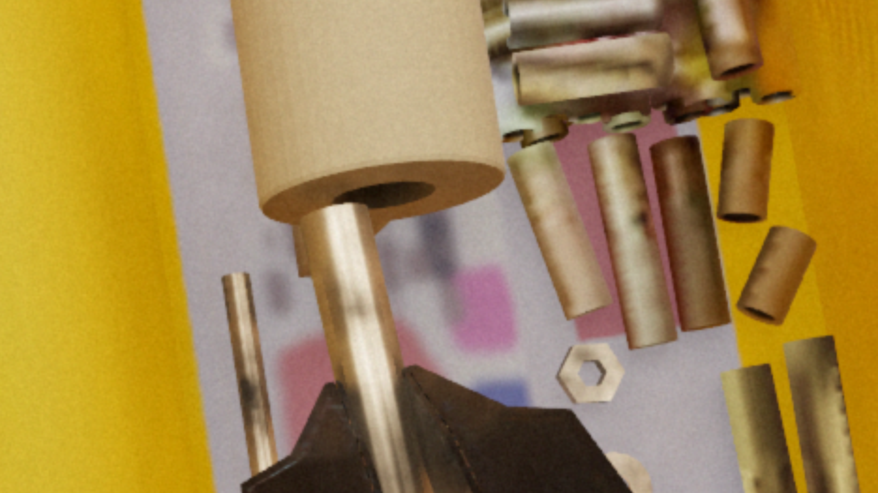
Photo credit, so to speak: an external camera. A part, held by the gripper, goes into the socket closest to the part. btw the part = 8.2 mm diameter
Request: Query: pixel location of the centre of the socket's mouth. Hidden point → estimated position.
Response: x=383, y=196

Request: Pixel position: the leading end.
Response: x=333, y=214

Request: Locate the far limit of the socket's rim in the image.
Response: x=384, y=207

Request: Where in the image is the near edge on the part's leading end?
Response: x=331, y=206

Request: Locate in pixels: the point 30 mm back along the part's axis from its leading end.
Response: x=389, y=458

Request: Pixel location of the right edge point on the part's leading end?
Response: x=367, y=206

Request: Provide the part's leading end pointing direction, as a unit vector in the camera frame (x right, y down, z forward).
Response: [-0.23, -0.97, 0.07]

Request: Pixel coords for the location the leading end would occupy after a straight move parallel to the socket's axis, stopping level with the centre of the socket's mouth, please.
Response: x=330, y=194

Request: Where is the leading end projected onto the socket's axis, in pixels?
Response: x=386, y=215

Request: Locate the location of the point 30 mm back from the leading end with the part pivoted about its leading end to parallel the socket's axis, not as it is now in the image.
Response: x=369, y=462

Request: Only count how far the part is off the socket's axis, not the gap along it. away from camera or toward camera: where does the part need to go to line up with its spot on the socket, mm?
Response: away from camera, 5 mm

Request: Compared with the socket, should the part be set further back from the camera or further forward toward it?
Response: Further back

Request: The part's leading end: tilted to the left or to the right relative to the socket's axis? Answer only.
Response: Left

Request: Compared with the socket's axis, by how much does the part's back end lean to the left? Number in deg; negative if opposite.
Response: -5
